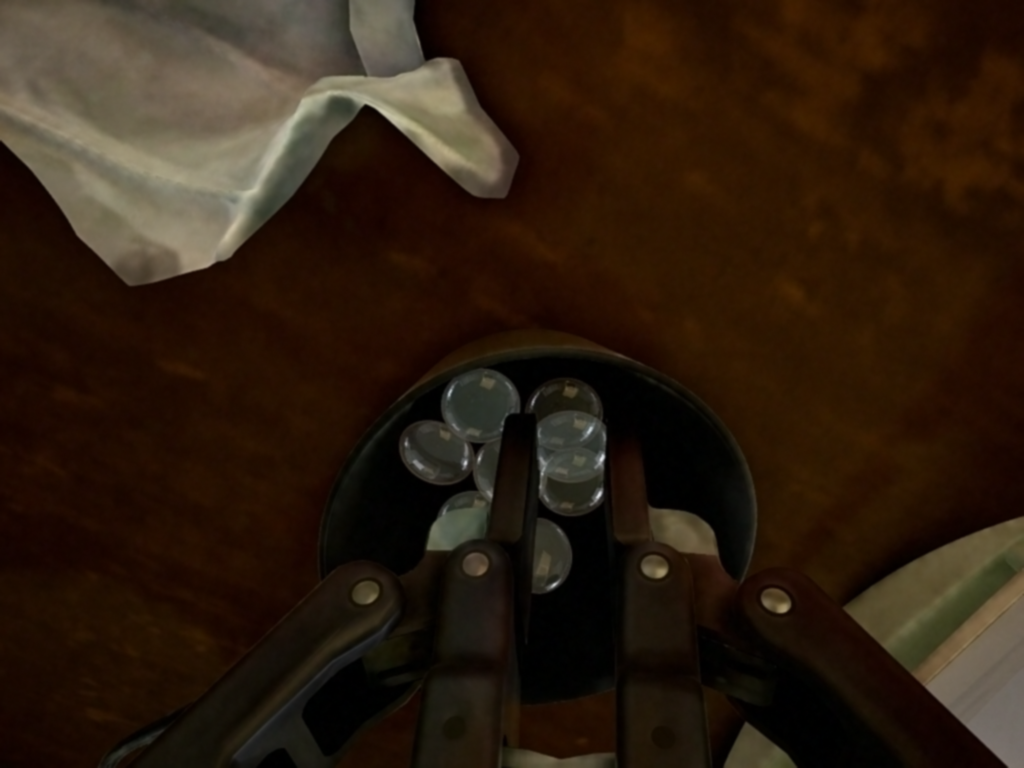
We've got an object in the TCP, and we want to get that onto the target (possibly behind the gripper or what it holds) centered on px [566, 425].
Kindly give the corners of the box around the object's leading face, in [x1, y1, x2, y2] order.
[532, 406, 610, 466]
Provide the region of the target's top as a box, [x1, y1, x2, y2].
[542, 403, 590, 446]
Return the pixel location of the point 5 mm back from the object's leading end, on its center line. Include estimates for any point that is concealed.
[570, 451]
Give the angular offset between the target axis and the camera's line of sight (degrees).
27.7
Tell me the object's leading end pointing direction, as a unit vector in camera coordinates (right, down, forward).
[0.09, -0.58, 0.81]
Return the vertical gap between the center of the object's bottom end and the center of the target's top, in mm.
5.3
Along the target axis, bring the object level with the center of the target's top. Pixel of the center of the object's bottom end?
[568, 427]
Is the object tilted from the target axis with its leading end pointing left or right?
right
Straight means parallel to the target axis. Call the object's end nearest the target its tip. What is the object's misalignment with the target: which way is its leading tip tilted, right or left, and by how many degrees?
Right, 10.4 degrees
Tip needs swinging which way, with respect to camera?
Away from the camera.
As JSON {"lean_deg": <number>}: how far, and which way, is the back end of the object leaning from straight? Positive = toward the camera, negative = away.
{"lean_deg": -9.9}
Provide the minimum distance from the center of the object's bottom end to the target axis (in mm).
0.6
